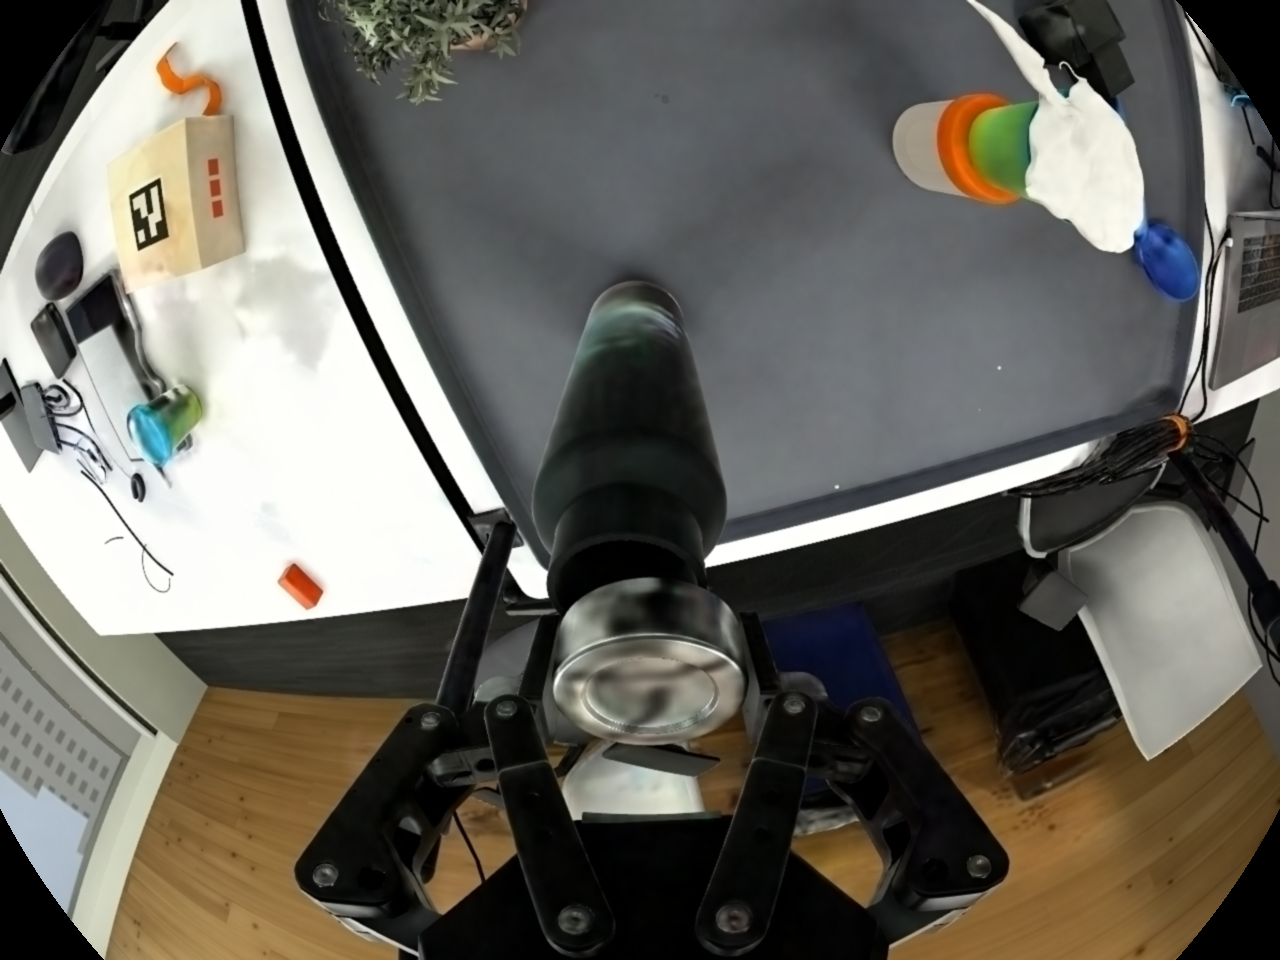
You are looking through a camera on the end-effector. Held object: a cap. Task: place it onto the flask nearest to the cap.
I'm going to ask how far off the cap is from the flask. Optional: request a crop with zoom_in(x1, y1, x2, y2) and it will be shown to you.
zoom_in(540, 440, 850, 750)
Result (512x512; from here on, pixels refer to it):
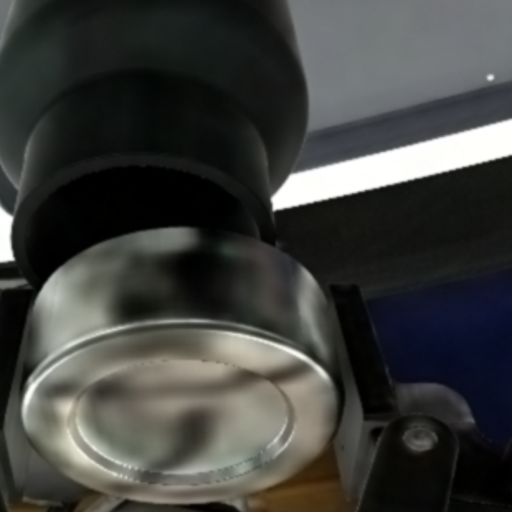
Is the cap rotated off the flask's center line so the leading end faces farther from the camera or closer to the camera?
Farther
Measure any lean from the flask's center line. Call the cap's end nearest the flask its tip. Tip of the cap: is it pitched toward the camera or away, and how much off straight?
Away, 5°
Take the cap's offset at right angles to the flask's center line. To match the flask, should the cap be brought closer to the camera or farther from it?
Closer
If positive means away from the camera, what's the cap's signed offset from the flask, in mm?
+15 mm
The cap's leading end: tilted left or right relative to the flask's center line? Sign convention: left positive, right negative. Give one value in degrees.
0
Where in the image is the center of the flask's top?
(143, 252)
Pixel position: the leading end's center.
(180, 335)
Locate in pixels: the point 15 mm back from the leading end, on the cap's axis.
(181, 398)
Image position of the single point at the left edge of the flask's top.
(9, 249)
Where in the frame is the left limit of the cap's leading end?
(31, 332)
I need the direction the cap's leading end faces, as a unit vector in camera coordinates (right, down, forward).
[0.00, -0.50, 0.86]
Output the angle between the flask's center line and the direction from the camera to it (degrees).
48
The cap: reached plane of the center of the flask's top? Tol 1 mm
No
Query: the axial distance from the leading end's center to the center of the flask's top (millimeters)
7
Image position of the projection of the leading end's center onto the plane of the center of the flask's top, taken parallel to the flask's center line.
(180, 305)
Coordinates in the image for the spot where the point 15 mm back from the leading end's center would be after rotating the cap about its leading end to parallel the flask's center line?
(181, 402)
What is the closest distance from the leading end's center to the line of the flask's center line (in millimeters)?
17
